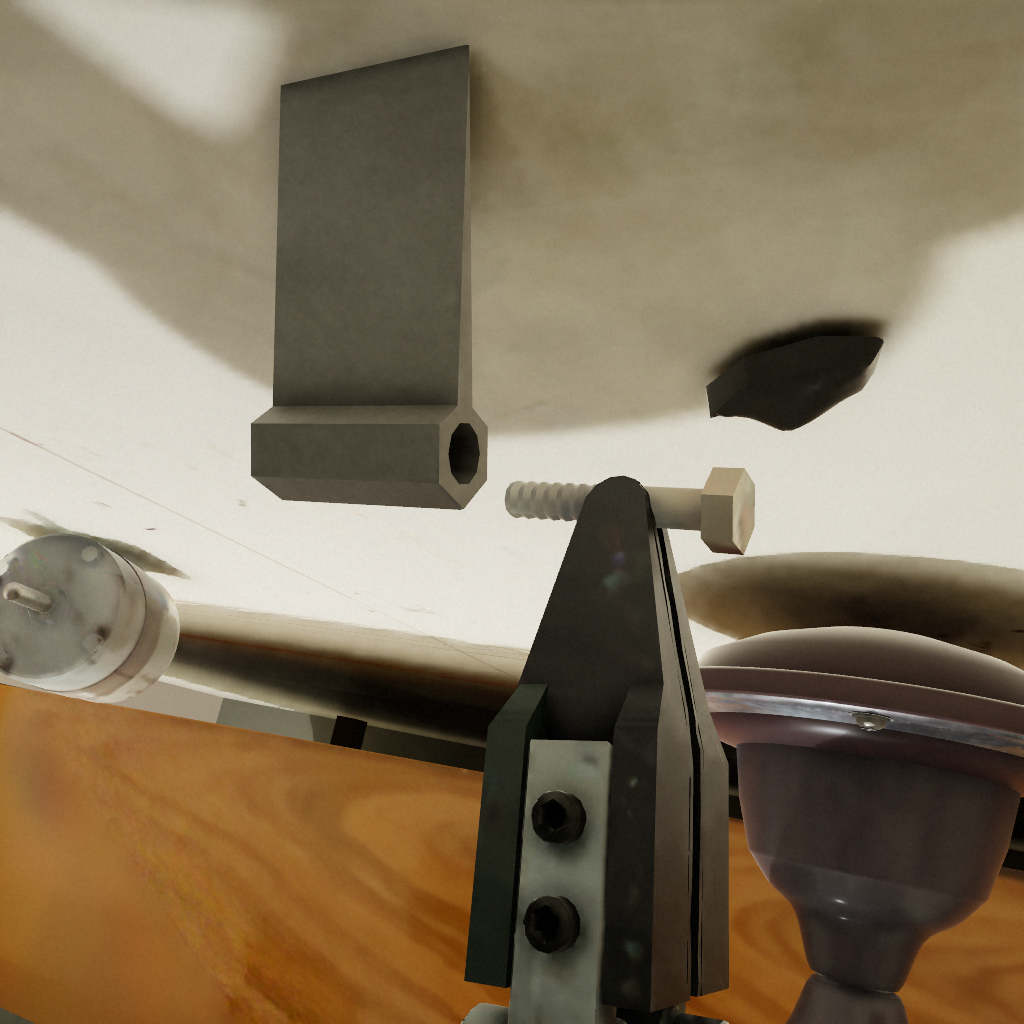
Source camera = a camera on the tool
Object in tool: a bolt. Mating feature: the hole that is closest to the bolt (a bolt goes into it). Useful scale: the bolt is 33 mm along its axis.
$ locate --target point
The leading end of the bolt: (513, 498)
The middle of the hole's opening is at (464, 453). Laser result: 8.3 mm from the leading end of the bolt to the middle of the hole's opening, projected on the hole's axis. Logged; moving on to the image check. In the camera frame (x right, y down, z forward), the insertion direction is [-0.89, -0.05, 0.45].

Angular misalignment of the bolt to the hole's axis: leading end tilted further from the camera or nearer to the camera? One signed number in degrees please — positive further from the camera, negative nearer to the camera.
3.6

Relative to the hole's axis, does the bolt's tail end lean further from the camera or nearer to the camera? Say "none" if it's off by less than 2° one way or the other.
nearer

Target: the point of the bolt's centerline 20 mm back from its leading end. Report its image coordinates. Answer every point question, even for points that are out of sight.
(643, 506)

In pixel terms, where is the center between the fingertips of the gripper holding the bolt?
(627, 474)

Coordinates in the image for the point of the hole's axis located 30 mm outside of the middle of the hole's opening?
(661, 457)

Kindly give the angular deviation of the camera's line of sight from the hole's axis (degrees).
59.9

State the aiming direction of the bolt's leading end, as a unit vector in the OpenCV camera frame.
[-0.86, -0.06, 0.51]

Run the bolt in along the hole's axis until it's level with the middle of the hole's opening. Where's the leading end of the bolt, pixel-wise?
(463, 496)

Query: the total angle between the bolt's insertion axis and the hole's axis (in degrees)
3.7
